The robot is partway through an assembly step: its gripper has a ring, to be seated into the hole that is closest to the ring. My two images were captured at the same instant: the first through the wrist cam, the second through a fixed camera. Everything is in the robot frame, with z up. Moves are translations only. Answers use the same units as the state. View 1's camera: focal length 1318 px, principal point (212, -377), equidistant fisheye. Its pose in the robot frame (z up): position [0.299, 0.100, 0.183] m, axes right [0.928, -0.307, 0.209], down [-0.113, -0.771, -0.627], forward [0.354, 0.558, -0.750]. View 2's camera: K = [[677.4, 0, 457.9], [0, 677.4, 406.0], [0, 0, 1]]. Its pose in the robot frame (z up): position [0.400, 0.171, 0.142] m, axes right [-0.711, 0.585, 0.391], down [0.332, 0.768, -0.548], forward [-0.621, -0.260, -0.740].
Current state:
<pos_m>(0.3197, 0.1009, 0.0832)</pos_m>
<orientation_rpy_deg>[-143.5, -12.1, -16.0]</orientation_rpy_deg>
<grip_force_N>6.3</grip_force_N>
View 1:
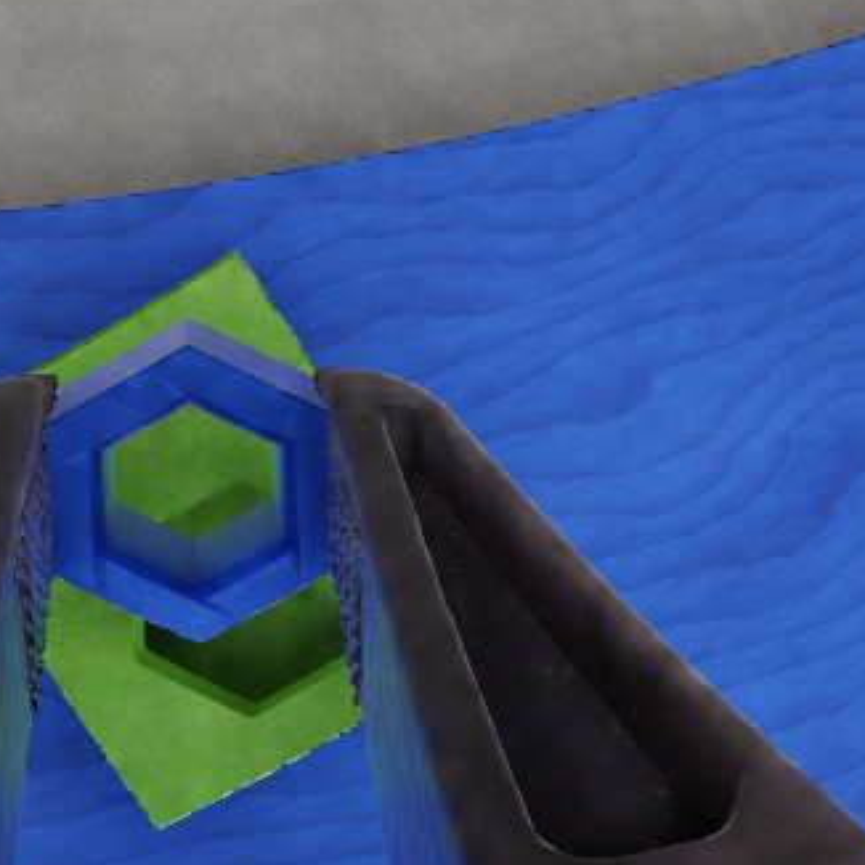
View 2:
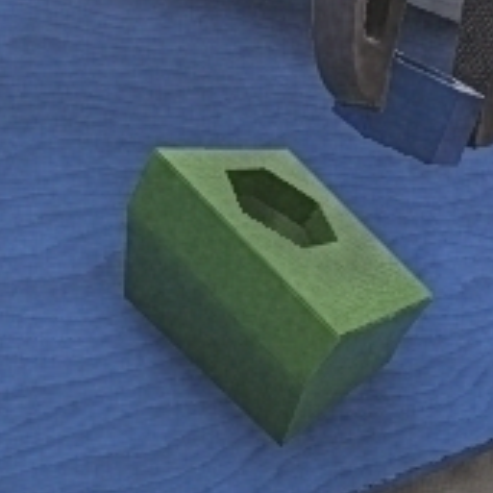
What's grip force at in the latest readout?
6.3 N
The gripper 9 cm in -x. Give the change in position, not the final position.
(-0.0900, 0.0000, 0.0000)
